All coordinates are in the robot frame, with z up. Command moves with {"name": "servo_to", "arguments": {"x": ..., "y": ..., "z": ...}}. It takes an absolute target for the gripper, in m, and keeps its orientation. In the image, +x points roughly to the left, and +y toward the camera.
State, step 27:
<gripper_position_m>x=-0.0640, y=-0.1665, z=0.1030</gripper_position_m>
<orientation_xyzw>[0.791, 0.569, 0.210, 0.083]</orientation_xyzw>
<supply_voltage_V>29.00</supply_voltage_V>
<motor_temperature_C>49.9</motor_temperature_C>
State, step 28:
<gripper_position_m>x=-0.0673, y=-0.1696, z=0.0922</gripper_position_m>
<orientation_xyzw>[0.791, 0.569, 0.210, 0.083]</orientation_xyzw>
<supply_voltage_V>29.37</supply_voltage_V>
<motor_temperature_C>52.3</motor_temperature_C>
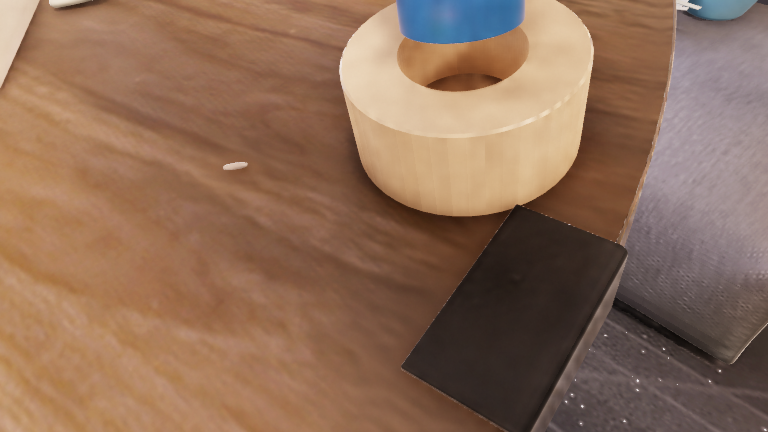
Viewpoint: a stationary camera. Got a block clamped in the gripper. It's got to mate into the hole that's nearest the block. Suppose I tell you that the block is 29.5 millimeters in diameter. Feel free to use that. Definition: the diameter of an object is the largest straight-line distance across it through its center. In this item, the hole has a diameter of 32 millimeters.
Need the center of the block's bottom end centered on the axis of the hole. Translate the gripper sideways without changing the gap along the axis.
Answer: {"name": "servo_to", "arguments": {"x": -0.0669, "y": -0.1679, "z": 0.0922}}

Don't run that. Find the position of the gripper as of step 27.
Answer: x=-0.0640, y=-0.1665, z=0.1030

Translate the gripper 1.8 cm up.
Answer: {"name": "servo_to", "arguments": {"x": -0.0673, "y": -0.1696, "z": 0.1102}}
